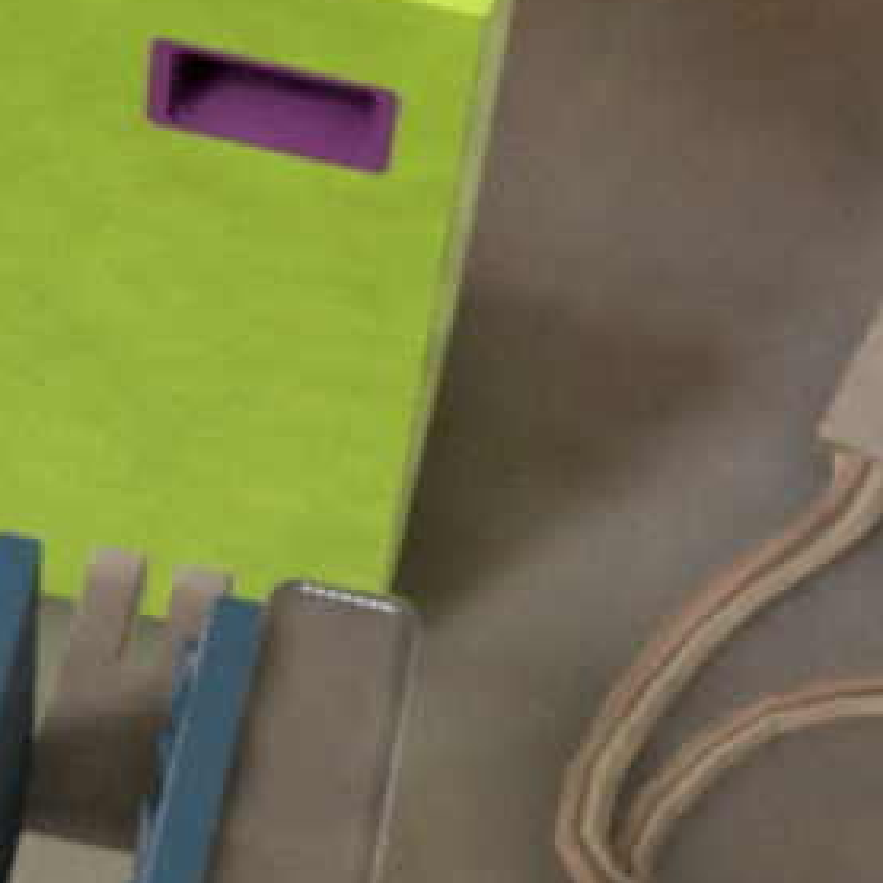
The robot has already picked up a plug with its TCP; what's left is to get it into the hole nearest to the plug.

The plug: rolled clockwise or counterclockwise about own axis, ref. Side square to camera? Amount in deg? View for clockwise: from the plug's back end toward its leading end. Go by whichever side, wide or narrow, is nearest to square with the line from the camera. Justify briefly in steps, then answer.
Across its leading end, its midline runs from (93, 559) to (232, 589)
Square to the camera, that would run from (94, 556) to (231, 592)
So it's rolled about 6° counterclockwise
So: 6° counterclockwise
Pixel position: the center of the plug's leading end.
(163, 574)
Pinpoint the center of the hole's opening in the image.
(271, 107)
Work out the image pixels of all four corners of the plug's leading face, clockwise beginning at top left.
(94, 541), (233, 571), (230, 607), (93, 578)
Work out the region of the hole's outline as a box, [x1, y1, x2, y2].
[165, 47, 379, 165]
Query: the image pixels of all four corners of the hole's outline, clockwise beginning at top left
(171, 47), (379, 94), (368, 165), (165, 120)
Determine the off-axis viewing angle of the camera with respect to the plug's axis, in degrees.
60
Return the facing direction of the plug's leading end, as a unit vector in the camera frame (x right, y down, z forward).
[0.15, -0.84, 0.52]
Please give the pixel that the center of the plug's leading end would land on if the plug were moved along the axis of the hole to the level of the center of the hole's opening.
(275, 135)
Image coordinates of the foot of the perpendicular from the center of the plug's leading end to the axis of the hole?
(157, 549)
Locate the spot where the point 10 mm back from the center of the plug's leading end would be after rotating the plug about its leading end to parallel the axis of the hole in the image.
(111, 774)
